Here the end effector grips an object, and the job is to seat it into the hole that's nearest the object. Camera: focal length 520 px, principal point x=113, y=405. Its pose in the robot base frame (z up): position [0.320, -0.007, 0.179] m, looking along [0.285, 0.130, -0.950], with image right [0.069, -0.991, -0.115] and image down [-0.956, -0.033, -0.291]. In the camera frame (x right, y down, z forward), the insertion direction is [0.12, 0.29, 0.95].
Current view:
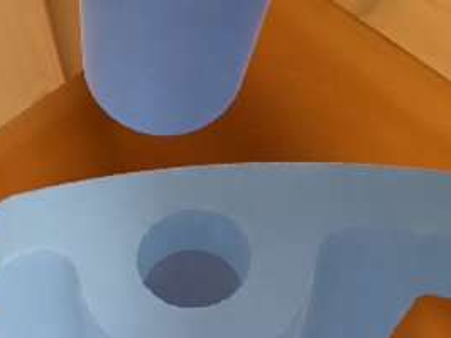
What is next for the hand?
Swing the object's upper end 8 degrees left and 10 degrees away from the camera, pivoting on its bottom. Move the object 4.4 mm right and 4.8 mm towards the camera. Then slide it straight in.
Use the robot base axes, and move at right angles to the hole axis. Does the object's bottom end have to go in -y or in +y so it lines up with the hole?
-y
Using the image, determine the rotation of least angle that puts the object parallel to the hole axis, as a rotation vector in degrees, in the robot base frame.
[-8, 10, 0]
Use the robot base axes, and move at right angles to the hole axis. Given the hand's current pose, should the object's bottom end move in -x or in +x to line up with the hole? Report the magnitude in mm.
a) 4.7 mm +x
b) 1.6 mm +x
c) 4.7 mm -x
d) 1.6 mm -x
c
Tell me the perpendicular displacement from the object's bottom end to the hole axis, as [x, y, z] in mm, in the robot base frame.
[-4.7, -4.5, 0.0]
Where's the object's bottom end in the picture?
x=162, y=67
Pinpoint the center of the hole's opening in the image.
x=193, y=256
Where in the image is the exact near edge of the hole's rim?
x=193, y=308
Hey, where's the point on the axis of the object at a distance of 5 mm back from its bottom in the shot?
x=167, y=30
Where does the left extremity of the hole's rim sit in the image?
x=136, y=258
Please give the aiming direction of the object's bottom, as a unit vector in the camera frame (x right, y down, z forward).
[-0.01, 0.12, 0.99]
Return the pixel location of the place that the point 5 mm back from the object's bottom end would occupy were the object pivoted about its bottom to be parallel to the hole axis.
x=161, y=24
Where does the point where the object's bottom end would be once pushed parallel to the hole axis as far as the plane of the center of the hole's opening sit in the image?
x=167, y=232
